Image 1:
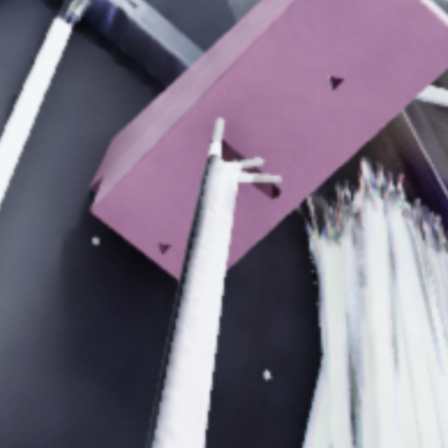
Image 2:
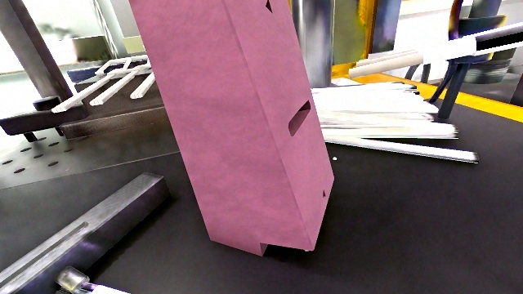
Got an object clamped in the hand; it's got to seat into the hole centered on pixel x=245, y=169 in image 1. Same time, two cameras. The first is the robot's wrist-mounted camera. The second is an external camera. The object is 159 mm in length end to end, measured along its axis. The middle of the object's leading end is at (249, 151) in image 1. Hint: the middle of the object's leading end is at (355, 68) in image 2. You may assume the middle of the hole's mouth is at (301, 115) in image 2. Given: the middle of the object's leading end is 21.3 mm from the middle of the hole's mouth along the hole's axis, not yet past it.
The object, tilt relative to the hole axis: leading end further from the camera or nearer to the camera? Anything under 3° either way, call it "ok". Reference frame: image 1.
ok
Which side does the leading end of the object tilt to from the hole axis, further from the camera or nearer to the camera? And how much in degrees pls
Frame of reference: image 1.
2° nearer
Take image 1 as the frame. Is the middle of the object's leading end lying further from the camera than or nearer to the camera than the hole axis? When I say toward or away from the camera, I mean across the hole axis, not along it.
Nearer
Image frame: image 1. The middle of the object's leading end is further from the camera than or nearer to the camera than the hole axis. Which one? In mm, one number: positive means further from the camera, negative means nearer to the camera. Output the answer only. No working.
-16.5
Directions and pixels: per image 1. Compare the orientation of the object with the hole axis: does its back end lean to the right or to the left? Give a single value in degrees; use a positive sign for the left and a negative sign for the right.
+1
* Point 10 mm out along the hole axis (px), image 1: (244, 186)
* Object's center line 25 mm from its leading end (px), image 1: (245, 205)
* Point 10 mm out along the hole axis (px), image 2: (329, 110)
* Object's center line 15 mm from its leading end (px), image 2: (429, 51)
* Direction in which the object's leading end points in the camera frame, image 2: [-0.85, 0.07, 0.52]
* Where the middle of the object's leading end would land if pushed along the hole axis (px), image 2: (280, 88)
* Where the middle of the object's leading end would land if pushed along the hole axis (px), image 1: (251, 115)
